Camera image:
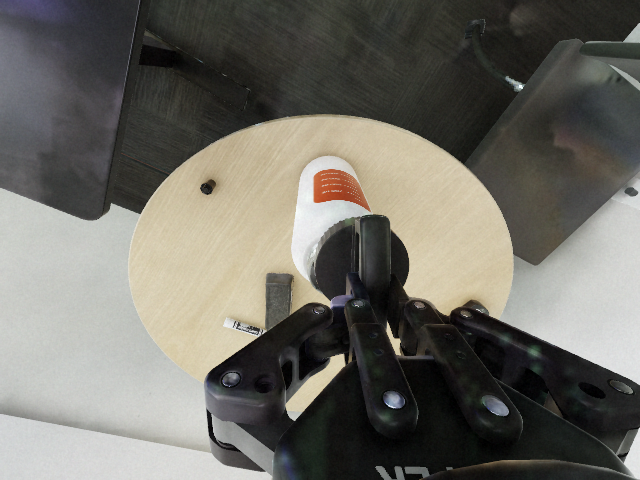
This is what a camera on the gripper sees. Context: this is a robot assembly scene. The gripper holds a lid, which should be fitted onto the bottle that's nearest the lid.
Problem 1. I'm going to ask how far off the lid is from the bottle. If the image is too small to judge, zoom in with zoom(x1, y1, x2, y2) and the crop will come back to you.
zoom(220, 90, 500, 370)
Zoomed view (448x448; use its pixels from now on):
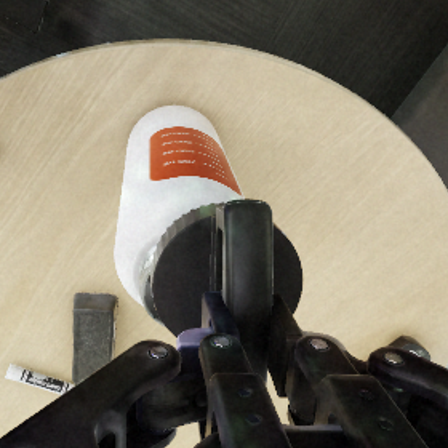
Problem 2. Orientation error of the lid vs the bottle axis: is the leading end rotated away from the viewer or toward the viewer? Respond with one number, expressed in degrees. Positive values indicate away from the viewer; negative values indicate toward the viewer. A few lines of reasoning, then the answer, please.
If it were straight, the lid would be seen about 36° from end-on
It's seen about 23° from end-on
Its back end leans 36 - 23 = 13° toward the viewer, so its leading end points away from the viewer
Answer: +13
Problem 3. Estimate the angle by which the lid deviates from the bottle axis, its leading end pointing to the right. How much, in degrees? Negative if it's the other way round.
-3
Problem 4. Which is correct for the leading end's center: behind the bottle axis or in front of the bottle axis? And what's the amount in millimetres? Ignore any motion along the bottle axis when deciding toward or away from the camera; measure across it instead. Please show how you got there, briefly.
Leading end at [220, 270], bottle at [193, 294]
Gap along the axis ≈ 12.8 mm
Pushed straight on, it lands at [216, 256]
Its miss has a component of 33.6 px toward the viewer
Scale that way ≈ 1.53 px/mm
Offset = 33.6 / 1.53 = 22.0 mm
Answer: 22.0 mm in front
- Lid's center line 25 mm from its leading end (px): [229, 290]
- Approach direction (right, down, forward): [-0.02, -0.51, 0.86]
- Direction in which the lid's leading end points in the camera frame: [-0.02, -0.29, 0.96]
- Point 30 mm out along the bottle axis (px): [198, 332]
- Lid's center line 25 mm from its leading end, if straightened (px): [227, 302]
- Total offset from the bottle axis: 27.0 mm
